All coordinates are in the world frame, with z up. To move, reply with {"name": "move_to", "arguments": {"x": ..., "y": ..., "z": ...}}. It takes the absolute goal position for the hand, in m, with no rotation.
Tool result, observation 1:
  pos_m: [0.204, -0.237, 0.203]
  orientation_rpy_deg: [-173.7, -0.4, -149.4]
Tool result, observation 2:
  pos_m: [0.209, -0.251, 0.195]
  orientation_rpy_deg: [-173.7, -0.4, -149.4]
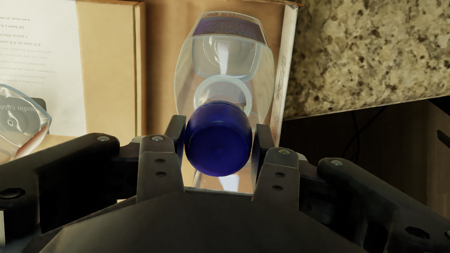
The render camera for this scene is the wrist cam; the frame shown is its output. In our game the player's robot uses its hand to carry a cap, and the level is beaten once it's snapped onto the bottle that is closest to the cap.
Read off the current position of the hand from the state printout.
[0.209, -0.251, 0.195]

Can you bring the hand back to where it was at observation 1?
{"name": "move_to", "arguments": {"x": 0.204, "y": -0.237, "z": 0.203}}
